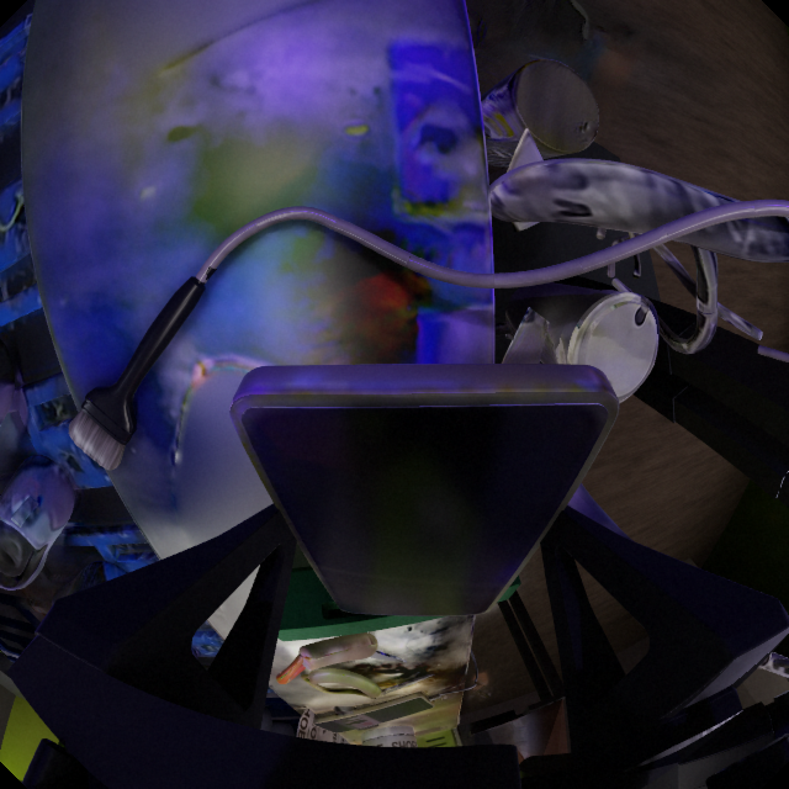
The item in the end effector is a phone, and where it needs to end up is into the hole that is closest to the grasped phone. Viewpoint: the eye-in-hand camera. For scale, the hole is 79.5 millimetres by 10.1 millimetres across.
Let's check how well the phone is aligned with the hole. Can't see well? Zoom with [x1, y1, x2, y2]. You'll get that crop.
[150, 310, 550, 710]
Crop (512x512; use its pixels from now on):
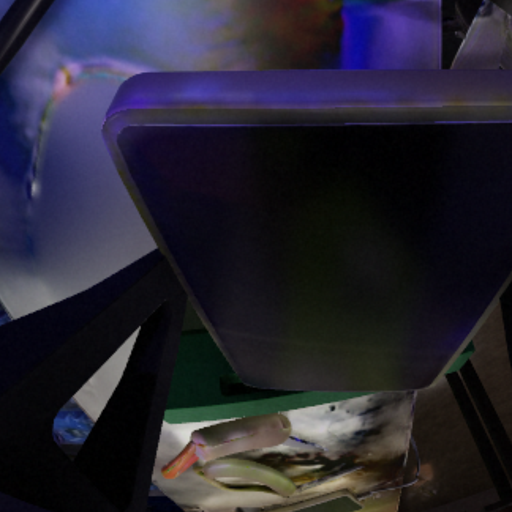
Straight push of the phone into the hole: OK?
No. Twist the phone 14° anticlockwise, as seen from its rear end. Move the phone 11.3 mm to the left and 5.0 mm toward the top of the picture. Then guide it straight in.
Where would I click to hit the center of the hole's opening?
(311, 372)
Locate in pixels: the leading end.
(338, 382)
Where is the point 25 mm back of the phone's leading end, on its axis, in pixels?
(339, 366)
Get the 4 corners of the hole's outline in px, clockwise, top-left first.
(218, 375), (399, 341), (405, 362), (221, 396)
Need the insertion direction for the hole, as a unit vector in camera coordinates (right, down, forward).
[0.04, 0.73, 0.69]
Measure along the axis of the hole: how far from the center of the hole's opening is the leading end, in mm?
Hard to tell from this far: about 0 to 7 mm. A closer look would help.
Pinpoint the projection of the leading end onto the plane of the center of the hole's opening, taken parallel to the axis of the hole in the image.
(338, 382)
